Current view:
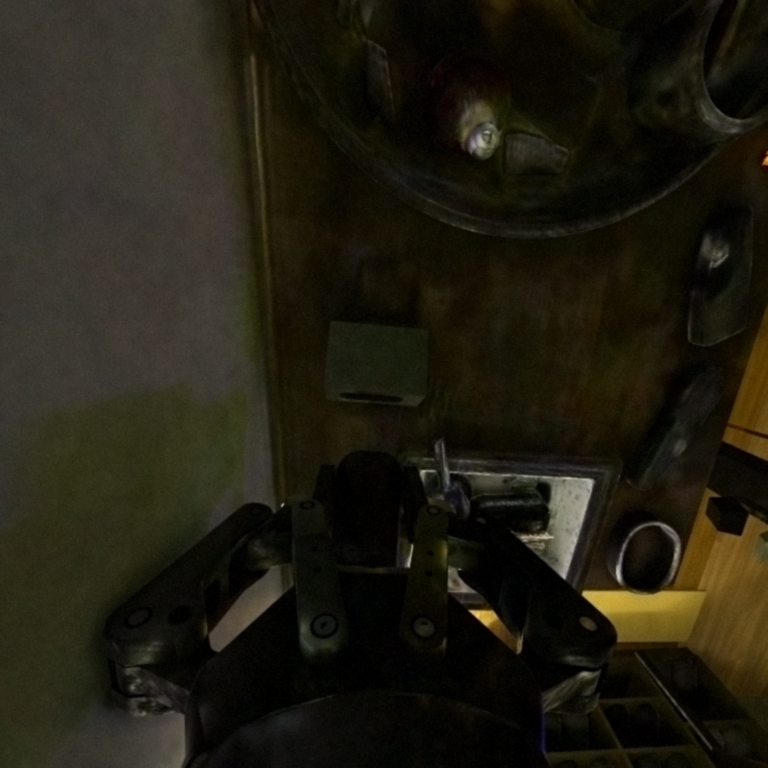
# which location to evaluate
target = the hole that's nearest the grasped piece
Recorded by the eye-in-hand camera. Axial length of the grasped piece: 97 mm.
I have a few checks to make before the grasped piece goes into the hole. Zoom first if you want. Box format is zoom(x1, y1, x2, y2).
zoom(270, 360, 520, 610)
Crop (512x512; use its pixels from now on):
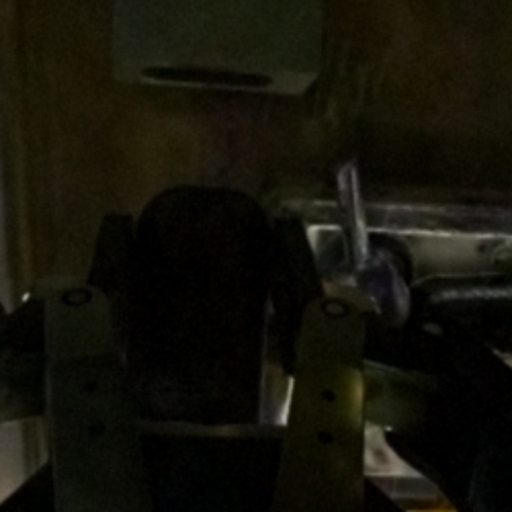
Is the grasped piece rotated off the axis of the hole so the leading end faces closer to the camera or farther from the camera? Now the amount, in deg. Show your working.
If it were straight, the grasped piece would be seen about 84° from end-on
It's seen about 96° from end-on
Its tail end leans 96 - 84 = 12° farther from the camera, so its leading end points closer to the camera
=> 12° closer
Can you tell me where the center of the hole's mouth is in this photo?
(207, 77)
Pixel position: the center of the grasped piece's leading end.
(207, 185)
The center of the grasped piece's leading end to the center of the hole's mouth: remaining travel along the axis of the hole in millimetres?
31.2 mm
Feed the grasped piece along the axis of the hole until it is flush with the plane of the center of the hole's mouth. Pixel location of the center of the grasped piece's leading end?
(214, 71)
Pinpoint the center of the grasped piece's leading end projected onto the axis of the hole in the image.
(199, 187)
